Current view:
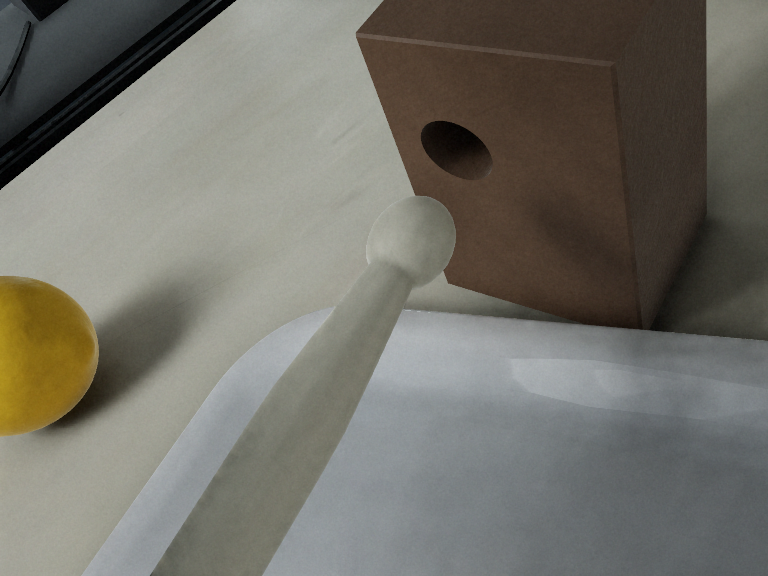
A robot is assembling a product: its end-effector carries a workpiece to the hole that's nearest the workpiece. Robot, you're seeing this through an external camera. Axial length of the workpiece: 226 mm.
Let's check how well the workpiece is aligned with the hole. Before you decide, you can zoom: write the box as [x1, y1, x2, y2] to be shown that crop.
[200, 50, 610, 460]
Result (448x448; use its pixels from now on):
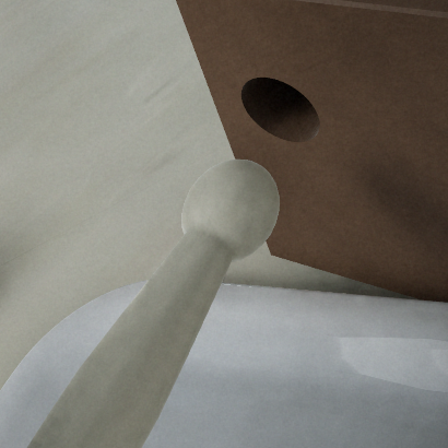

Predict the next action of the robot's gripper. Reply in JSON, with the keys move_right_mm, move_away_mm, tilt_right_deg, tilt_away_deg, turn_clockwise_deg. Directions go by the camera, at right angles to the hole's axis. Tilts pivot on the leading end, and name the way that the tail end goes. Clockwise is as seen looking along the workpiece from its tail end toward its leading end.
{"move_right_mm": -2.5, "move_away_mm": 3.6, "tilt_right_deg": -3, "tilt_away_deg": -2, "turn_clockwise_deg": 0}

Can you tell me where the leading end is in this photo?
(256, 168)

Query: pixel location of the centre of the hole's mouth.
(279, 110)

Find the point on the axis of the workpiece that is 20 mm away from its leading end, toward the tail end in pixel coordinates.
(199, 262)

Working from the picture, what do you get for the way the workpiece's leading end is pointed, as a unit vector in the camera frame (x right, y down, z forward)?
[0.48, -0.79, 0.39]

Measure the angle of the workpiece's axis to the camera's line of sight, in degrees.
60

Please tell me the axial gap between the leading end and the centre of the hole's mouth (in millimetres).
14.9

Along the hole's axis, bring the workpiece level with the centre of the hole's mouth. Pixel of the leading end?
(298, 109)

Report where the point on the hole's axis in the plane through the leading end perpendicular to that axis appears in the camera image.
(238, 168)
